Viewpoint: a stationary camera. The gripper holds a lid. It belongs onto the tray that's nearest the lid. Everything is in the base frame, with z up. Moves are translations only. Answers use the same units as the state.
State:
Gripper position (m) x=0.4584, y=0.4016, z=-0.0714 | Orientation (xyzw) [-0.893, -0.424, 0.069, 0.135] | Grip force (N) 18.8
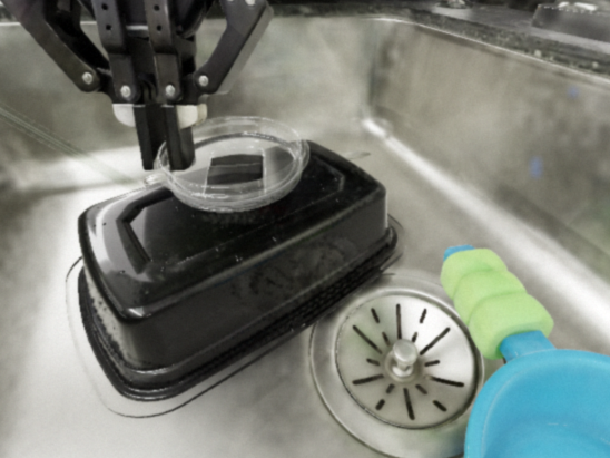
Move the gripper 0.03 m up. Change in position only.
x=0.0000, y=0.0000, z=0.0300
